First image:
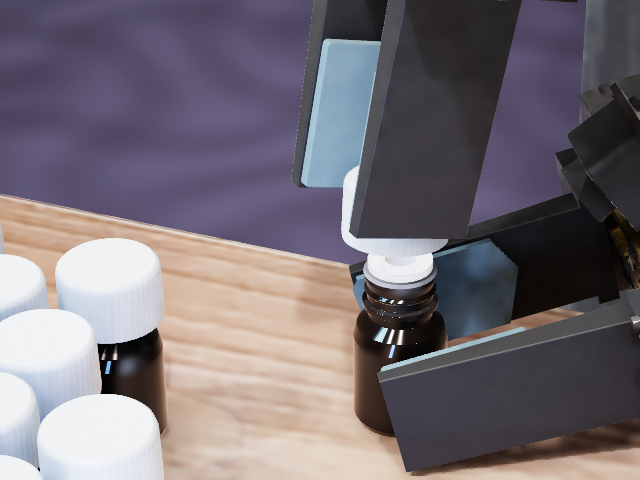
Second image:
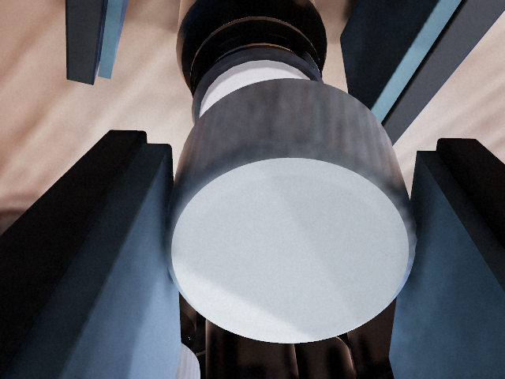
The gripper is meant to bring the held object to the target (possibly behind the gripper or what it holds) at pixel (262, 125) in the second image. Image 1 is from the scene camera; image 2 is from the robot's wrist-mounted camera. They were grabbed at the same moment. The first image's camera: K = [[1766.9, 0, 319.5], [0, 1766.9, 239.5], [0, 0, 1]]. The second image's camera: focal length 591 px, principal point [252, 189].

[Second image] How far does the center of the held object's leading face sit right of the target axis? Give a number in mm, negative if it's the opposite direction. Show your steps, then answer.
Leading end at [286, 178], target at [262, 125]
Gap along the axis ≈ 8.5 mm
Pushed straight on, it lands at [279, 141]
Its miss has a component of 14.6 px right
Scale that way ≈ 7.35 px/mm
Offset = 14.6 / 7.35 = 2.0 mm
=> +2.0
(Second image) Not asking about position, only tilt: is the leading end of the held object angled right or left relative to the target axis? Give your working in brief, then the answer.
Leading end at [286, 178]
10 mm back along its center line: [287, 225]
If it were straight, that would be at [296, 231]
The difference has a component of 7.2 px left
At about 8.9 px/mm, that's 7.2 / 8.9 = 0.8 mm
Its rear end leans asin(0.8 / 10) = 5° that way, so its leading end points right
=> right
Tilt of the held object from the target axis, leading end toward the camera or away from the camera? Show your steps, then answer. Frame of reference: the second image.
If it were straight, the held object would be seen about 37° from end-on
It's seen about 32° from end-on
Its rear end leans 37 - 32 = 5° toward the camera, so its leading end points away from the camera
=> away
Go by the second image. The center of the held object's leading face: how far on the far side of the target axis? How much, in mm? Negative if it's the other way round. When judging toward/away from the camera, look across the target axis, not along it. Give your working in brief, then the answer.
The second image: leading end at [286, 178], target at [262, 125]
The first image: leading end at [395, 235], target at [400, 258]
Let g be the gap along the axis, d the offset away from the second image's camera, and s the offset to the right in the second image
s ≈ 2.0 mm
In the second image it looks 7.1 mm out along the axis: 0.53 g + 0.85 d - 0.02 s = 7.1
In the first image it looks 5.6 mm out along the axis: 0.86 g - 0.29 d - 0.42 s = 5.6
Solving: g = 8.5 mm, d = 3.1 mm
=> +3.1
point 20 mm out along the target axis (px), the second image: [276, 222]
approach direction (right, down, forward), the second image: [-0.06, -0.61, 0.79]
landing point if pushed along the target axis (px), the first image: [395, 264]
